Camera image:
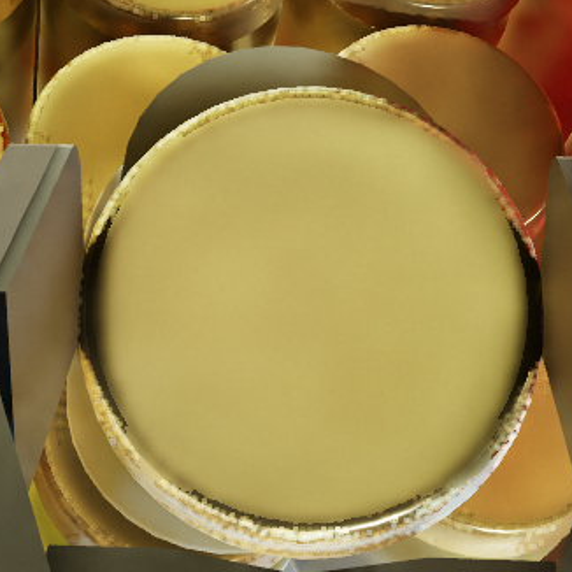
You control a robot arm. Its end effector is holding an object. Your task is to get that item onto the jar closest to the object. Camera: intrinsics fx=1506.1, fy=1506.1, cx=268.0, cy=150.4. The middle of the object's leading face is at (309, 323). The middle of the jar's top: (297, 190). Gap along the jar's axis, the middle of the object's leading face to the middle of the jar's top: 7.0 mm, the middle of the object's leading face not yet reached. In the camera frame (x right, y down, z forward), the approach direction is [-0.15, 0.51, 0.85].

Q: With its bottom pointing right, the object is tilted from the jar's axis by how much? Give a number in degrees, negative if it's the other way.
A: 6
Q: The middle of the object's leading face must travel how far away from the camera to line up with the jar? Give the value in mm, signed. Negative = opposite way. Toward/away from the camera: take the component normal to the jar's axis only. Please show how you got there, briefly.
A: Bottom at (309, 323), jar at (297, 190)
Gap along the axis ≈ 7.0 mm
Pushed straight on, it lands at (298, 348)
Its miss has a component of 146.1 px toward the camera
Scale that way ≈ 7.4 px/mm
Offset = 146.1 / 7.4 = 19.7 mm
=> 19.7
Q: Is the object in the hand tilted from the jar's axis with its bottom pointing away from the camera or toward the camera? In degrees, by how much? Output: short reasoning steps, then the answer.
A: Bottom at (309, 323)
10 mm back along its center line: (309, 301)
If it were straight, that would be at (326, 284)
The difference has a component of 20.5 px toward the camera
At about 8.39 px/mm, that's 20.5 / 8.39 = 2.4 mm
Its top leans asin(2.4 / 10) = 14° that way, so its bottom points away from the camera
=> away, 14°
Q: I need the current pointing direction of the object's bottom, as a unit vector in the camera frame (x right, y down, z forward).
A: [0.02, 0.34, 0.94]
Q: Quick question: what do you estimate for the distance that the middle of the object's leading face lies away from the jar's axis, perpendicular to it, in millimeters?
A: 20.9 mm
